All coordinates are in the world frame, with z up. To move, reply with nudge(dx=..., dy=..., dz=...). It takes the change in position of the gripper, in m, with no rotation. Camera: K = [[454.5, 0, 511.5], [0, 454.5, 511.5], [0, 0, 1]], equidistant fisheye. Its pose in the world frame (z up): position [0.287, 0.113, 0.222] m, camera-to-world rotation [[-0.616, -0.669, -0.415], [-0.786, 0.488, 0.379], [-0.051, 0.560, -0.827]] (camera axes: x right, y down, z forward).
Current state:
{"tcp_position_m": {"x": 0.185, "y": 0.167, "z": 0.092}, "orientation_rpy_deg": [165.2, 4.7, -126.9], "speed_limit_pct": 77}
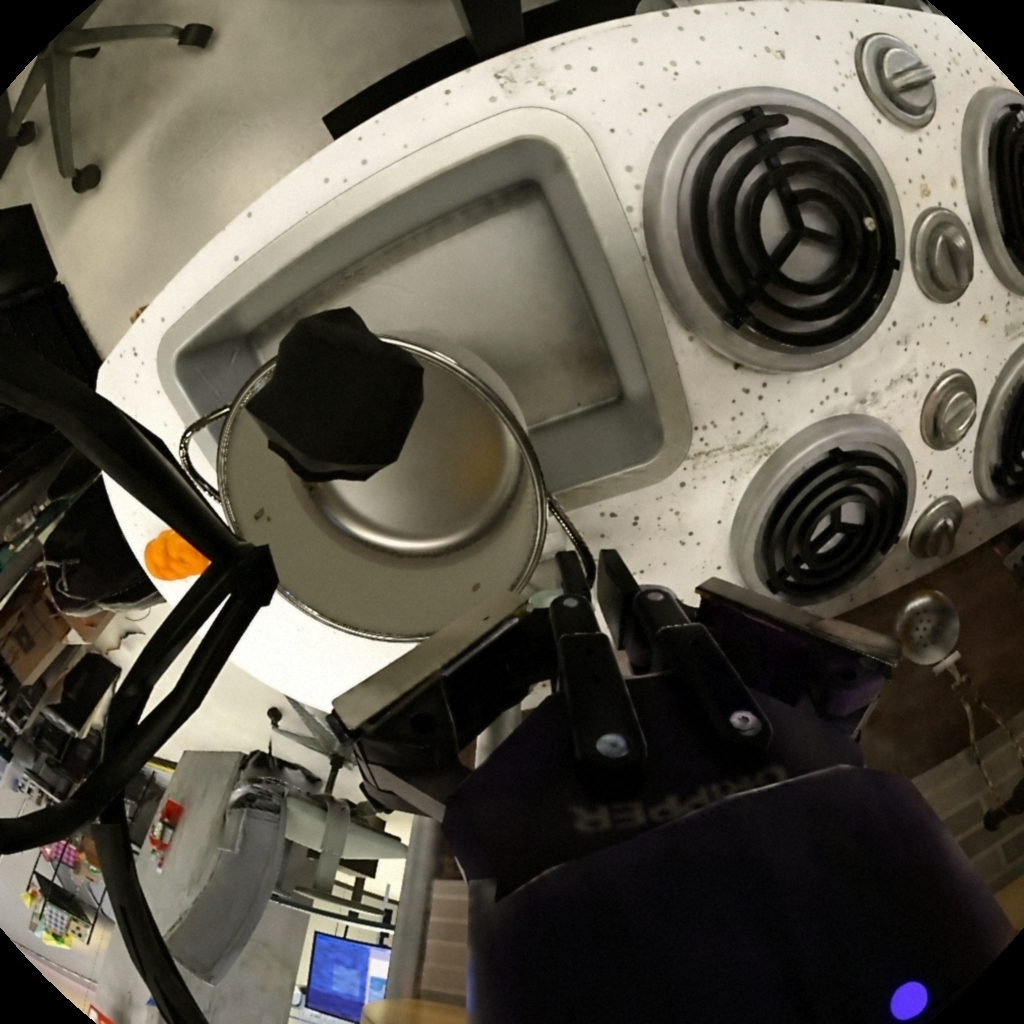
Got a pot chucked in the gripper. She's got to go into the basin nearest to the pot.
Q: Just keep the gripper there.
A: nudge(dx=0.000, dy=0.000, dz=0.000)
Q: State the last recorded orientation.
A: [165.2, 4.7, -126.9]
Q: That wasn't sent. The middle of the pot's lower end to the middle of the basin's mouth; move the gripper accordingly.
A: nudge(dx=0.026, dy=-0.011, dz=-0.007)
